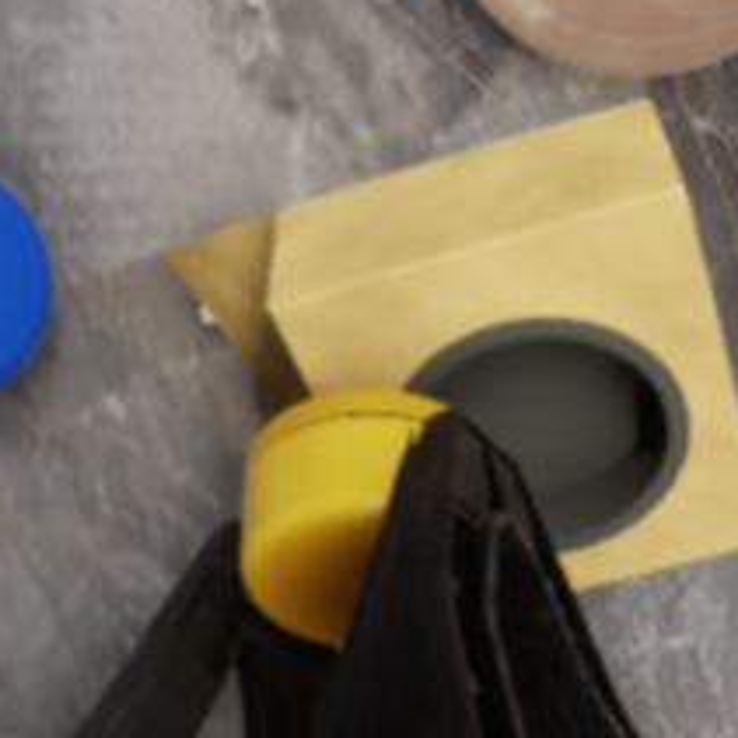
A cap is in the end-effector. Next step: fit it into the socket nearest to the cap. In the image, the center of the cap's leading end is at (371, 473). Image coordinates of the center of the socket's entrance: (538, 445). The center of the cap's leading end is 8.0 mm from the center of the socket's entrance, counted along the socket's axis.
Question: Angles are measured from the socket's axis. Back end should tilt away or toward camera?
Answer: toward
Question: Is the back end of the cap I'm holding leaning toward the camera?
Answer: No.
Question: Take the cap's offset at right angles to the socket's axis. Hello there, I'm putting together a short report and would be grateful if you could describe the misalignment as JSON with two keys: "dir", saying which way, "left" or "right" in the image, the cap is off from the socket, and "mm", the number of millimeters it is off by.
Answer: {"dir": "left", "mm": 21}
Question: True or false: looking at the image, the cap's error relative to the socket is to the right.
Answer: False
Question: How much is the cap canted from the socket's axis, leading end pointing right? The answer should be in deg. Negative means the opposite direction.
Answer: 2
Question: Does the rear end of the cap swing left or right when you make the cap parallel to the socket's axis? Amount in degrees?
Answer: 2° right
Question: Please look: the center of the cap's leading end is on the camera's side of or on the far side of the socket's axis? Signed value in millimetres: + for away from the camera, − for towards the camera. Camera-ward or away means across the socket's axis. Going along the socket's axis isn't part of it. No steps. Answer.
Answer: -4
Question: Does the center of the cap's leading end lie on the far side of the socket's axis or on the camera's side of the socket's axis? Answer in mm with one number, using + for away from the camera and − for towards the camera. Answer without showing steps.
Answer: -4
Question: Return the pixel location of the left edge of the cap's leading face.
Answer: (247, 478)
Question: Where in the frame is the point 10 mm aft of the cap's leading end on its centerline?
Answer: (370, 539)
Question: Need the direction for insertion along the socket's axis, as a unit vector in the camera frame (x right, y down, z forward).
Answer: [-0.02, -0.70, 0.72]
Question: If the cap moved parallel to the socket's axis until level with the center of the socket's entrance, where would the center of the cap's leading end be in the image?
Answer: (372, 431)
